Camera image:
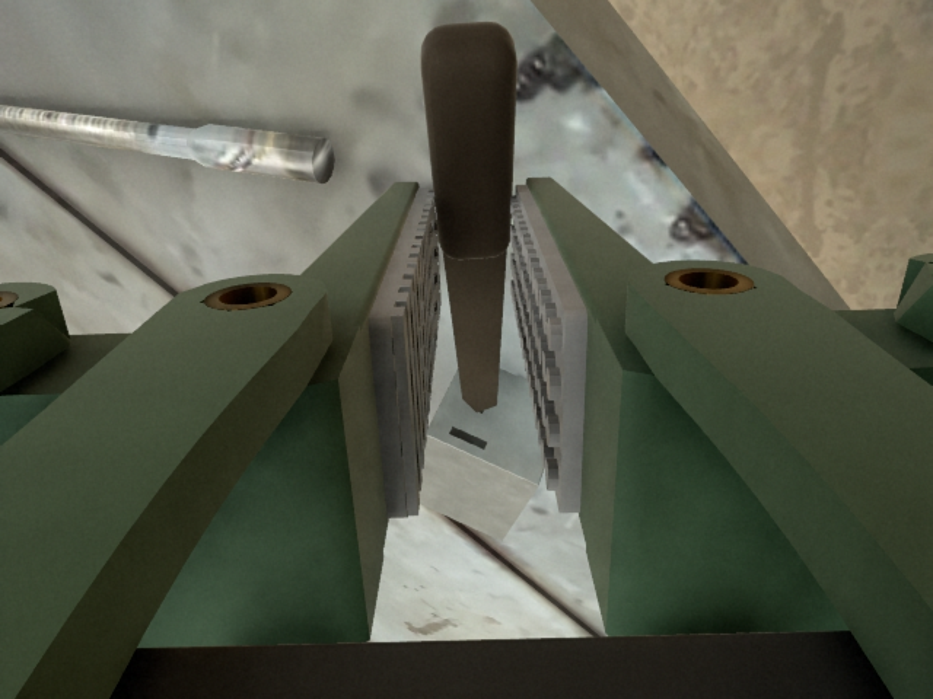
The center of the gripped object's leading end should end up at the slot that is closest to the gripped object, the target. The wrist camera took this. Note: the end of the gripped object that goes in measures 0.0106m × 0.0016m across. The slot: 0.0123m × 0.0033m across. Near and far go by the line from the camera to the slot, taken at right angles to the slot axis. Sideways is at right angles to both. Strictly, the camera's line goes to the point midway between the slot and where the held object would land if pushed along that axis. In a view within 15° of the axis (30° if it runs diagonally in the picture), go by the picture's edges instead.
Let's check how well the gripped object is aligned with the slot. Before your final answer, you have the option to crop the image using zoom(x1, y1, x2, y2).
zoom(410, 320, 570, 480)
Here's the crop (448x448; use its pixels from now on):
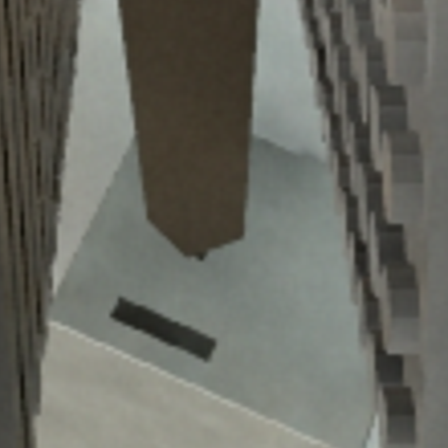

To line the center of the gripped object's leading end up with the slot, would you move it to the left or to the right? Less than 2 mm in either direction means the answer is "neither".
neither

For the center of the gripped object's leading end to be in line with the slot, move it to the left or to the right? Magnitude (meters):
right, 0.0004 m

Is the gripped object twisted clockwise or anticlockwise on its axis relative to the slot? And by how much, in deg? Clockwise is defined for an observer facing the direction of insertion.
anticlockwise, 25°

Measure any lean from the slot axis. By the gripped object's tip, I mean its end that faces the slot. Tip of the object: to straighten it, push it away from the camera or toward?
Toward

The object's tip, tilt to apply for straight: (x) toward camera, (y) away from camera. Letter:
x

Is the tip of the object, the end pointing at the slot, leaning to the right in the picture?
Yes

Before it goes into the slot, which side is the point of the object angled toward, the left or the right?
It's angled toward the right.
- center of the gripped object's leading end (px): (194,251)
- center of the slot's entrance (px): (163,328)
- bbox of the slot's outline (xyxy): [109, 295, 218, 362]
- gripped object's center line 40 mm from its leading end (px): (188,54)
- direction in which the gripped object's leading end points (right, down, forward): [0.03, 0.51, 0.86]
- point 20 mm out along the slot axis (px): (209,227)
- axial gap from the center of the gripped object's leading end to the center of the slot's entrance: 0.0162 m
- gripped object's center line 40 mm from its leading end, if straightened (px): (306,2)
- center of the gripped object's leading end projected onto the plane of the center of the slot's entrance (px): (158,332)
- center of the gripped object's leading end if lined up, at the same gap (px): (200,248)
